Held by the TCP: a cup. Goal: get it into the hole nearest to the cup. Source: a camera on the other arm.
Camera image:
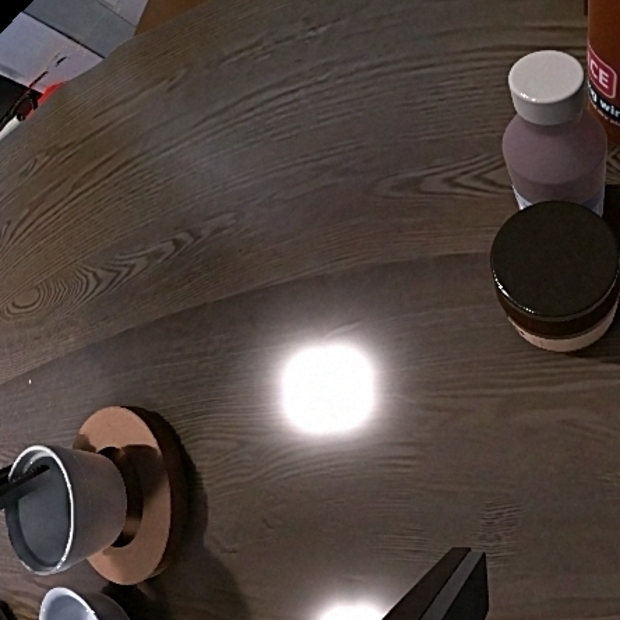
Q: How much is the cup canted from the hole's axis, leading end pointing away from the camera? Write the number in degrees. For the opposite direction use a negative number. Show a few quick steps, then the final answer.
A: Leading end at [96, 501]
50 mm back along its center line: [51, 508]
If it were straight, that would be at [47, 514]
The difference has a component of 4.6 px toward the camera
At about 0.69 px/mm, that's 4.6 / 0.69 = 6.7 mm
Its rear end leans asin(6.7 / 50) = 8° that way, so its leading end points away from the camera
So: 8

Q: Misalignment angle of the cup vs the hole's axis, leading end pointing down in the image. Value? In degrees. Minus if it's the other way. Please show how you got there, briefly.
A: Leading end at [96, 501]
50 mm back along its center line: [51, 508]
If it were straight, that would be at [47, 514]
The difference has a component of 4.3 px up in the image
At about 1.48 px/mm, that's 4.3 / 1.48 = 2.9 mm
Its rear end leans asin(2.9 / 50) = 3° that way, so its leading end points down in the image
So: 3
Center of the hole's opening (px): [112, 497]
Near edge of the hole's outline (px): [142, 490]
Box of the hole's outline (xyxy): [84, 446, 143, 547]
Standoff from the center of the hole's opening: 13.3 mm
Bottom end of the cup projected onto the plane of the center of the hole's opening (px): [108, 499]
